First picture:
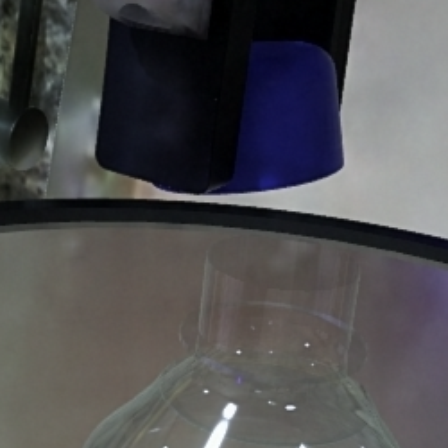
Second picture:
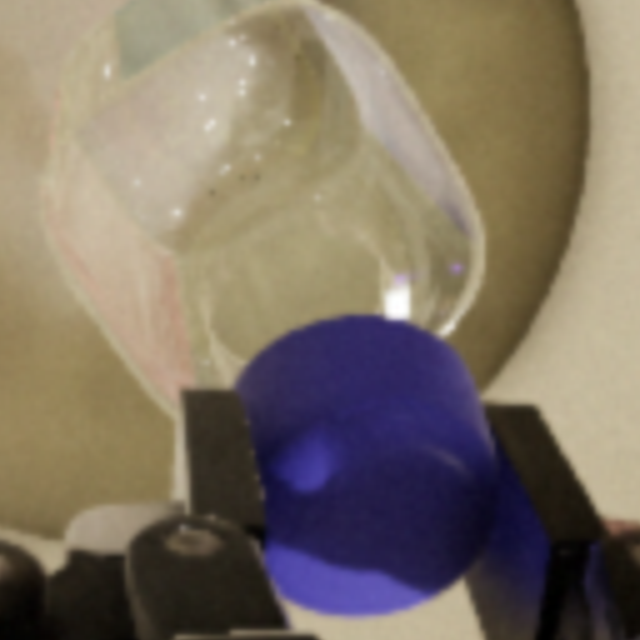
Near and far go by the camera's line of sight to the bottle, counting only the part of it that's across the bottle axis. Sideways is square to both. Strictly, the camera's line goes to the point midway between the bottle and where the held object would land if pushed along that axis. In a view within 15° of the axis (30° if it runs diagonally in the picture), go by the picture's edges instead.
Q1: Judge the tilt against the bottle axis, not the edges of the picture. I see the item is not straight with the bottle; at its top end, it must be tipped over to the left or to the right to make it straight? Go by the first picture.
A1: It must be tipped to the right.
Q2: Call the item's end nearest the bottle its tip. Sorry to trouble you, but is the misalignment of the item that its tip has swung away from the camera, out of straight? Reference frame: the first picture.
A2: No
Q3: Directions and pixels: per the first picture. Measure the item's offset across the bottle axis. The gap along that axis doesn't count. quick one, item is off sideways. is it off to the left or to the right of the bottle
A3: to the left
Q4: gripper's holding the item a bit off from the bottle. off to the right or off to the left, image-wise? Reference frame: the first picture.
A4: to the left
